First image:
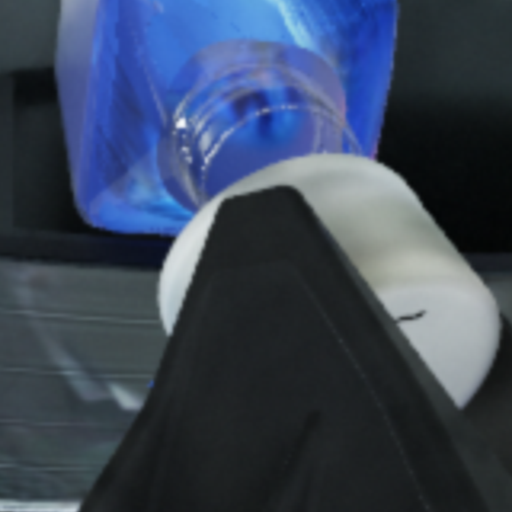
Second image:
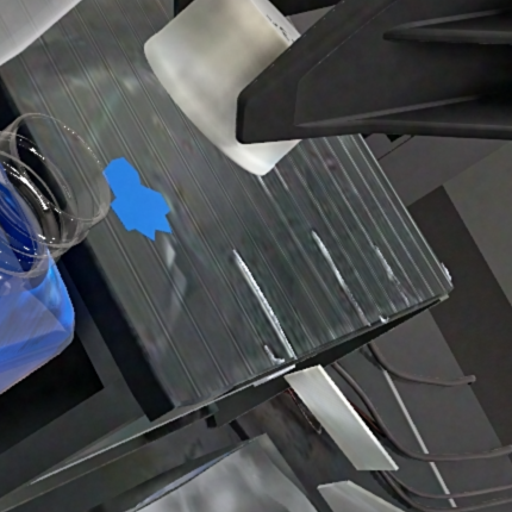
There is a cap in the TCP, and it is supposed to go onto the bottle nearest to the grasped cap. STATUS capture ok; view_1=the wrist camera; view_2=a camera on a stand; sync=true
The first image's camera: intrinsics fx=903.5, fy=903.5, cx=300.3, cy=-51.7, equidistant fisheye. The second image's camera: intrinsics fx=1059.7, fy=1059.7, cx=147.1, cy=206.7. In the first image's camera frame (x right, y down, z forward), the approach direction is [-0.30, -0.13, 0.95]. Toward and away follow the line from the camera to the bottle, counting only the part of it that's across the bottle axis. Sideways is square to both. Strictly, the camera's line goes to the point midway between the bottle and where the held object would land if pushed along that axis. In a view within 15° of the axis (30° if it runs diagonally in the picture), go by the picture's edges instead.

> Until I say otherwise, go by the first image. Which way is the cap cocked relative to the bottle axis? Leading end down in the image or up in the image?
up

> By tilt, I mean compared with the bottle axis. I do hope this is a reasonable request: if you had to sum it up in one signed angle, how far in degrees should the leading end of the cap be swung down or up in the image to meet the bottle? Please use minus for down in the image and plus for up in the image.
-13°

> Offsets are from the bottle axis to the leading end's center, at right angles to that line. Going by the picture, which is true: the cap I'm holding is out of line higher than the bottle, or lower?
higher

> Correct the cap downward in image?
Yes
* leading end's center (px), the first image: (294, 269)
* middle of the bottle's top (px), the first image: (284, 182)
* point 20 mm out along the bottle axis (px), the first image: (316, 224)
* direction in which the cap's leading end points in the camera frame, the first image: [-0.38, -0.35, 0.85]
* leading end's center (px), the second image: (205, 108)
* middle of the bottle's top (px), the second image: (63, 166)
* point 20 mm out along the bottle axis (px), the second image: (116, 123)
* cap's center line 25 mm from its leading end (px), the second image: (287, 34)
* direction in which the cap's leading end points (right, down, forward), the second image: [-0.71, 0.64, 0.30]
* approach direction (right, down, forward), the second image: [-0.69, 0.51, 0.51]
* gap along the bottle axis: 44.8 mm
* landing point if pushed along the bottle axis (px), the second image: (77, 209)
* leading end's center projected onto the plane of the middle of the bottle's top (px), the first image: (225, 161)
